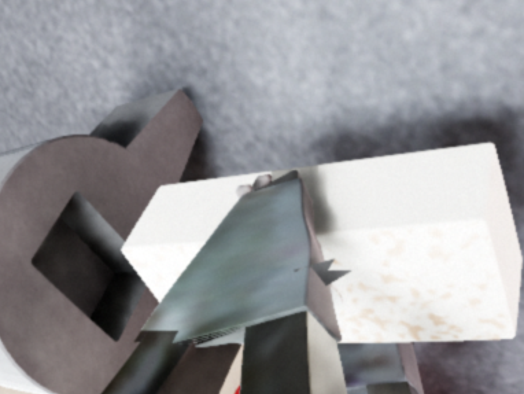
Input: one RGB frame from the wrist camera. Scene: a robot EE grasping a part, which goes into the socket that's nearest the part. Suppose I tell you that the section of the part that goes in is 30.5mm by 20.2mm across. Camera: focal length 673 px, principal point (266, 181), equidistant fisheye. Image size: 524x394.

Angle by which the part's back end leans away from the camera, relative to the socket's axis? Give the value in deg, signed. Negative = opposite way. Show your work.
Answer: If it were straight, the part would be seen about 46° from end-on
It's seen about 52° from end-on
Its back end leans 52 - 46 = 6° away from the camera, so its leading end points towards the camera
Answer: 6
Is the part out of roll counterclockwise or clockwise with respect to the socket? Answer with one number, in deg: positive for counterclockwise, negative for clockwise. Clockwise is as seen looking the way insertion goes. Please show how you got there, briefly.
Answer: Across its leading end, its midline runs from (154, 299) to (190, 232)
Matched to the socket, that would run from (156, 301) to (188, 230)
So it's rolled about 5° clockwise
Answer: -5
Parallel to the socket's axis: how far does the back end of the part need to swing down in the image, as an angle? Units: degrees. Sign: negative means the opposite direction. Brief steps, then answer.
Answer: Leading end at (173, 264)
50 mm back along its center line: (386, 252)
If it were straight, that would be at (375, 253)
The difference has a component of 0.1 px up in the image
At about 5.44 px/mm, that's 0.1 / 5.44 = 0.0 mm
Its back end leans asin(0.0 / 50) = 0° that way
Answer: 0
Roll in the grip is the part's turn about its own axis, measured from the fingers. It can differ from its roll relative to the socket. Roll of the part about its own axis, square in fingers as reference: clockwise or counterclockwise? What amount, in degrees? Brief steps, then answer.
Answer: Across its leading end, its midline runs from (154, 299) to (190, 232)
Square in the fingers, that would run from (164, 307) to (182, 223)
So it's rolled about 21° clockwise
Answer: clockwise, 21°
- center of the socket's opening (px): (96, 267)
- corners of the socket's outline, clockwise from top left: (76, 189), (153, 272), (117, 343), (29, 262)
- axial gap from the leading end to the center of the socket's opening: 26.3 mm
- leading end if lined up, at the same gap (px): (171, 264)
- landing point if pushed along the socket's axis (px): (98, 267)
